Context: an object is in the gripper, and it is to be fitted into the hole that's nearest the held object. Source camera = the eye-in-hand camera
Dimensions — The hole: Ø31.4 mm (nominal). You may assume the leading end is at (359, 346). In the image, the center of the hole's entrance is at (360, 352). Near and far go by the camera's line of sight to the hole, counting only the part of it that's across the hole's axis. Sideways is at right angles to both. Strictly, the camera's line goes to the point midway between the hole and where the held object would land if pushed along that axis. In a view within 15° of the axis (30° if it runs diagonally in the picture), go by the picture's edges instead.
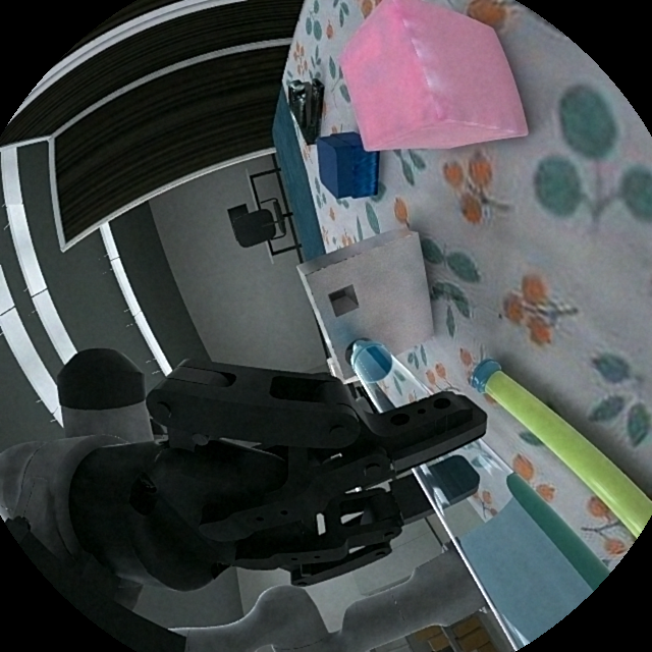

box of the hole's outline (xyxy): [345, 337, 375, 366]

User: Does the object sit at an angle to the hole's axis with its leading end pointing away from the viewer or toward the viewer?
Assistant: away

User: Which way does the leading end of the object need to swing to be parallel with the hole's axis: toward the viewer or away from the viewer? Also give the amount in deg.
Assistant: toward, 15°
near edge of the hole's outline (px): (352, 342)
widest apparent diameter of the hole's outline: 33 px
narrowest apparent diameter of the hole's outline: 26 px
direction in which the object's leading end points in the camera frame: [-0.12, -0.22, 0.97]
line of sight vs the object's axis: 22°

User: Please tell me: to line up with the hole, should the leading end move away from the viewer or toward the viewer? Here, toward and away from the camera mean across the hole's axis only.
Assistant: away

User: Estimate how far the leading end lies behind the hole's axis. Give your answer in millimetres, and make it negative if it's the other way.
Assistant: -8
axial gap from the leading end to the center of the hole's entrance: 2 mm
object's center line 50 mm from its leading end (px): (375, 366)
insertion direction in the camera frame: [-0.27, -0.40, 0.87]
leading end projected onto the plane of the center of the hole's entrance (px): (358, 345)
